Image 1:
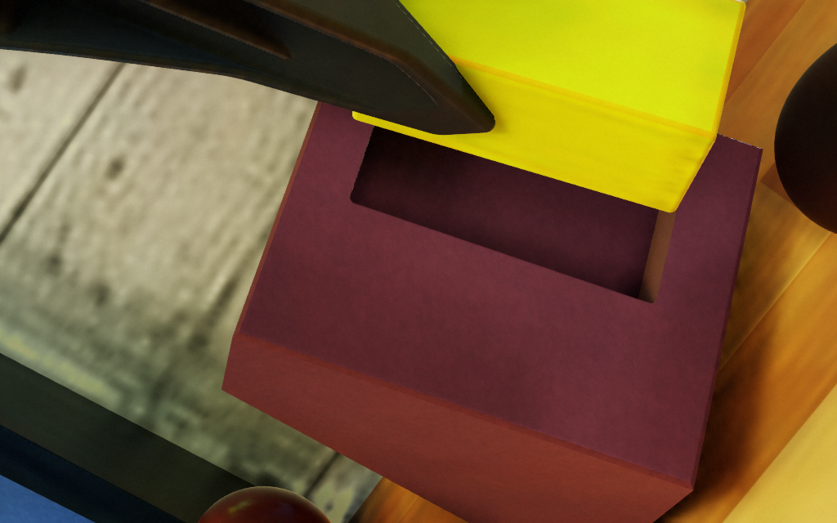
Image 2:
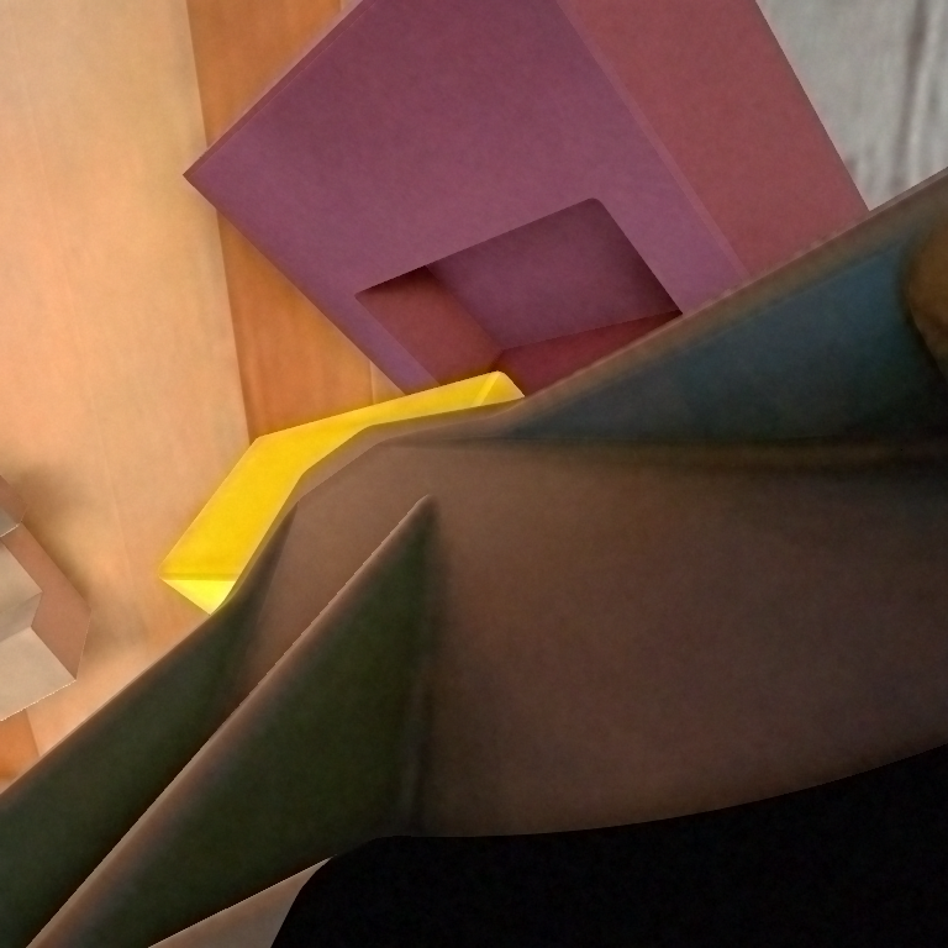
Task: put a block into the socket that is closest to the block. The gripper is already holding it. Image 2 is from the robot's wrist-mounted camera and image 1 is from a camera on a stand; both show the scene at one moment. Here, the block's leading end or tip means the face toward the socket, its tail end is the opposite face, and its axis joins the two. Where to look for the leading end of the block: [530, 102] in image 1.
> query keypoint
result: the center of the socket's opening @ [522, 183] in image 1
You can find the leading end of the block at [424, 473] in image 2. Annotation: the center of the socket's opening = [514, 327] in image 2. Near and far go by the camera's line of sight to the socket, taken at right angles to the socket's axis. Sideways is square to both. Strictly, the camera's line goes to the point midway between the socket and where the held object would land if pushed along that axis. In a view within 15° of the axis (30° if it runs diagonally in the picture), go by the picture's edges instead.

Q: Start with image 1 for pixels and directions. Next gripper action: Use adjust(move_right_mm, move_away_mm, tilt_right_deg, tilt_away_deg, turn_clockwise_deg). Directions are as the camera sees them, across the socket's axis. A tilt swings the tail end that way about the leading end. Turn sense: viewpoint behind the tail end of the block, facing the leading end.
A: adjust(5.7, 3.7, 4, 2, 0)

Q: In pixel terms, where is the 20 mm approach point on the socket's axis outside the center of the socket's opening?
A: [547, 136]

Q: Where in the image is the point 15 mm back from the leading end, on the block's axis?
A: [545, 58]

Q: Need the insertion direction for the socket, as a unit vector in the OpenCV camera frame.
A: [-0.18, 0.40, 0.90]

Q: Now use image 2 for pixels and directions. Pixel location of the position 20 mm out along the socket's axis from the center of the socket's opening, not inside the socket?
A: [455, 418]

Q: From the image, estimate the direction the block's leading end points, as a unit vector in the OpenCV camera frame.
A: [0.44, -0.77, 0.47]

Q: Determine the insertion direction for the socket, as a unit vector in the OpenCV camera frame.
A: [0.48, -0.79, 0.39]

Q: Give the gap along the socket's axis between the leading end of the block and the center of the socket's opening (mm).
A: 33.3

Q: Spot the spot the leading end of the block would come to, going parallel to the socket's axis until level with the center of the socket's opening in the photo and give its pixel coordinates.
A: [529, 309]

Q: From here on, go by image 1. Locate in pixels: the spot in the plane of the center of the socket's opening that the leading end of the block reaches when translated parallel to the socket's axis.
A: [489, 184]
